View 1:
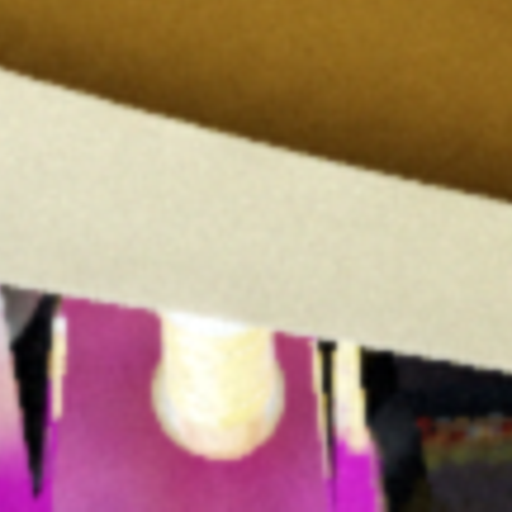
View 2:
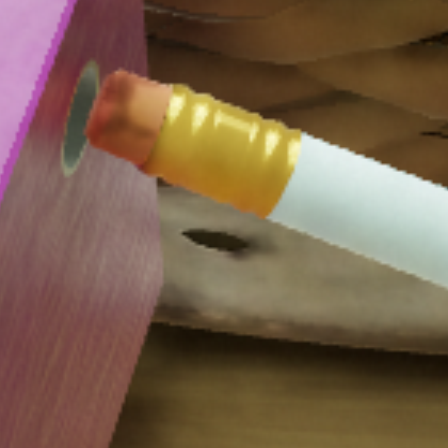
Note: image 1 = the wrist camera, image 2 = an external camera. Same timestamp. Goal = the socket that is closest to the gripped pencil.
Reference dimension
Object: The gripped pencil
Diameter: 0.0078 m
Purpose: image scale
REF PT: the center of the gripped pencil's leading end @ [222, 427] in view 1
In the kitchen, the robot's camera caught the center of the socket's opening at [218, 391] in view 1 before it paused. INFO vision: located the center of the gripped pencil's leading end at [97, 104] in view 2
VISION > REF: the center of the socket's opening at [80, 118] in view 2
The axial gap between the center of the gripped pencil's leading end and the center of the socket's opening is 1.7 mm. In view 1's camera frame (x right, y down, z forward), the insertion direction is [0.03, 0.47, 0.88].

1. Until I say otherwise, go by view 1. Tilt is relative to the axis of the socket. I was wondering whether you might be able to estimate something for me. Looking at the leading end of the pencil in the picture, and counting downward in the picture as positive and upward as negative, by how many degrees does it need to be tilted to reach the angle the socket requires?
-22°

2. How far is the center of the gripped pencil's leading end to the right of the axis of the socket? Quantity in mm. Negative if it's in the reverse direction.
0.2

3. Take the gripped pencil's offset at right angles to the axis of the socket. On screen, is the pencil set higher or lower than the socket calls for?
lower

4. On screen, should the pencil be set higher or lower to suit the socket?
higher

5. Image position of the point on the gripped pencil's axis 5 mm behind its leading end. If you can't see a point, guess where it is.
[220, 386]

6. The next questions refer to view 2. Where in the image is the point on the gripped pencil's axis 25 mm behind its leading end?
[382, 214]

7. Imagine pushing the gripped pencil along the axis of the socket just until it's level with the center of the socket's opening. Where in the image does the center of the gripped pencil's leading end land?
[76, 100]

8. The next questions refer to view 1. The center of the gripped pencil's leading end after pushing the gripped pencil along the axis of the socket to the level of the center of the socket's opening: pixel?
[222, 432]

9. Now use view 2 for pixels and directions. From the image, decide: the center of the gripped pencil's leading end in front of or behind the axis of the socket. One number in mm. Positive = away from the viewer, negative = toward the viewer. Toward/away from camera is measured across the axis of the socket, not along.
-2.8

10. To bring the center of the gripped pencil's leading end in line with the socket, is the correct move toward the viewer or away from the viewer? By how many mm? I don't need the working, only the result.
away, 2.8 mm
